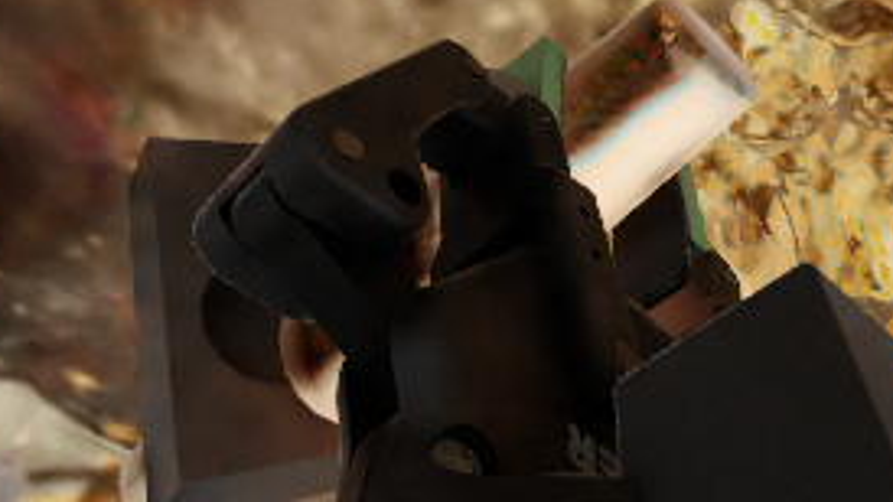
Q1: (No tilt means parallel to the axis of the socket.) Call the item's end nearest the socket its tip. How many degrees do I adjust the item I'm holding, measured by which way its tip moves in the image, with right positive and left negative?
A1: 11°
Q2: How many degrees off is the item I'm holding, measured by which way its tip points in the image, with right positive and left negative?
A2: -11°
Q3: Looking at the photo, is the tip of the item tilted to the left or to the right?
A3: To the left.
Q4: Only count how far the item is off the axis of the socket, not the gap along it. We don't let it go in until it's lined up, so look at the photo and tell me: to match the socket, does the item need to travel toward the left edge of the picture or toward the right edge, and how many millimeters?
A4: Toward the left edge, 23.6 mm
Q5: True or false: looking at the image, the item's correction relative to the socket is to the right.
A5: False
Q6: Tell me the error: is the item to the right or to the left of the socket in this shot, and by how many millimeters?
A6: To the right, 23.6 millimeters
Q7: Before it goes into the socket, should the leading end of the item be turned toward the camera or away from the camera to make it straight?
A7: away
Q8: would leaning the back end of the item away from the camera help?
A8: no
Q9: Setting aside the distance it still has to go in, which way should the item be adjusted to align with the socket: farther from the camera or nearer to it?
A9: Farther
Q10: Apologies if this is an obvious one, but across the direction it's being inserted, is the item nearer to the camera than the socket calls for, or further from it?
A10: nearer
